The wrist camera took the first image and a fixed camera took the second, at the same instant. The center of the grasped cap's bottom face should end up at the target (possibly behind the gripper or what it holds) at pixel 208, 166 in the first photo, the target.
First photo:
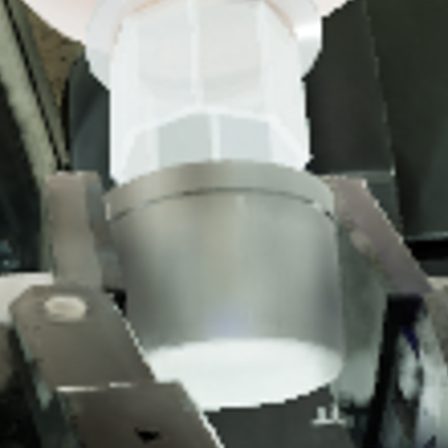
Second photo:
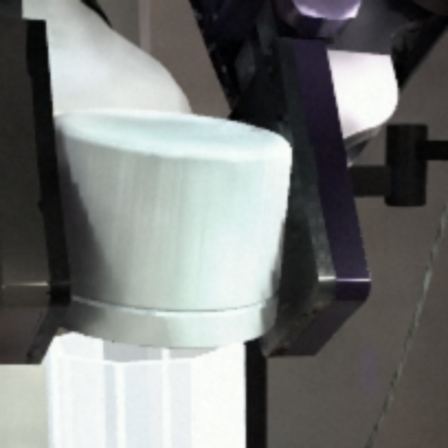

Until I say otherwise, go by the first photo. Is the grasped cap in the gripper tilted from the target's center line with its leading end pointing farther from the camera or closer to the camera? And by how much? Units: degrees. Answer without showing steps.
Closer, 10°
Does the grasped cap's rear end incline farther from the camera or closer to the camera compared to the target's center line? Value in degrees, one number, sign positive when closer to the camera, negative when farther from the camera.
-10
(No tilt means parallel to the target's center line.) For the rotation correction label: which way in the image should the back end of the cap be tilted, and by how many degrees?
Left, 2°
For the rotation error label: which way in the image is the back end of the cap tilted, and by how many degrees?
Right, 2°
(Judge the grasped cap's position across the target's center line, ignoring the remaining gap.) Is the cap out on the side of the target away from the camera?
Yes
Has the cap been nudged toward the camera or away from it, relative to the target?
Away from it
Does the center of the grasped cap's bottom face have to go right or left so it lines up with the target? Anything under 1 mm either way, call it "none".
none
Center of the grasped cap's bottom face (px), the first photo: [212, 209]
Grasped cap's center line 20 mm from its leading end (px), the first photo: [224, 353]
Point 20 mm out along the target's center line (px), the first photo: [215, 298]
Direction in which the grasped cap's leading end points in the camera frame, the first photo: [0.00, -0.94, 0.34]
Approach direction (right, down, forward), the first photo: [0.06, -0.88, 0.48]
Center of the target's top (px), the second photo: [143, 341]
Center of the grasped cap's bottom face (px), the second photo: [153, 307]
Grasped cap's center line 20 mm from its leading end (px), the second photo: [167, 153]
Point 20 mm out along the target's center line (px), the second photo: [140, 188]
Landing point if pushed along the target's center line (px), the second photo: [154, 344]
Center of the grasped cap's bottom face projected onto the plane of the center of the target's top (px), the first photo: [211, 179]
